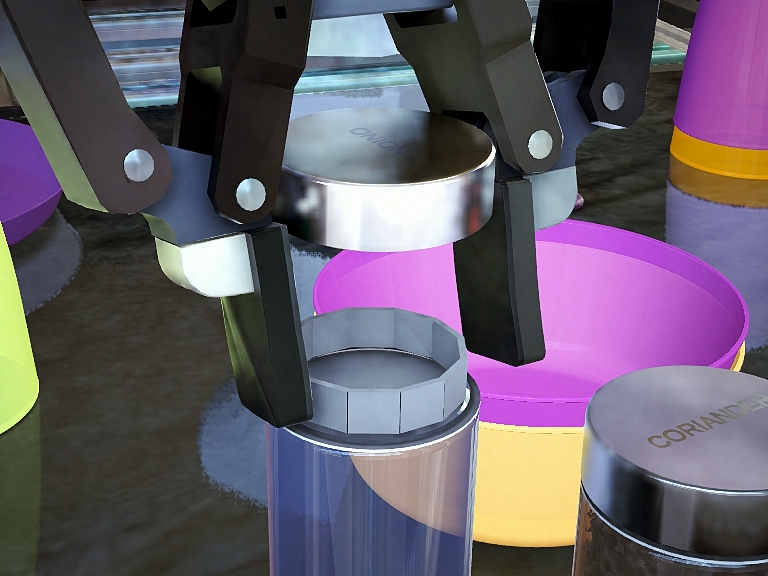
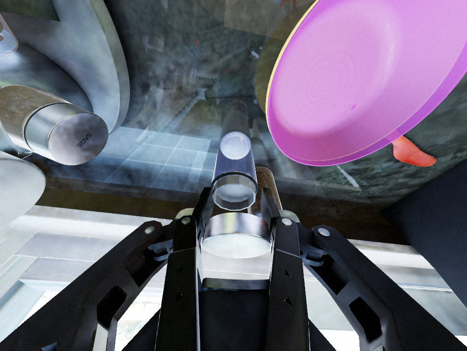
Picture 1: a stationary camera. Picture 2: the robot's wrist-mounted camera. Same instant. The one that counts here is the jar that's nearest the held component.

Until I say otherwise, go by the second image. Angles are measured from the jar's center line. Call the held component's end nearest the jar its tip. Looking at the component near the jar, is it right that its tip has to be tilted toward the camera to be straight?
No
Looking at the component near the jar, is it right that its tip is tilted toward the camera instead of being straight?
Yes
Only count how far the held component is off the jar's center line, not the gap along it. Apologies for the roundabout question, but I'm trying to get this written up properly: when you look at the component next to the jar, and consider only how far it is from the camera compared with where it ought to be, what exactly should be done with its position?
Move it farther from the camera
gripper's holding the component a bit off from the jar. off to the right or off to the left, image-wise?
to the right
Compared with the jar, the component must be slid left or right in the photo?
Left
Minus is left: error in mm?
2.2 mm
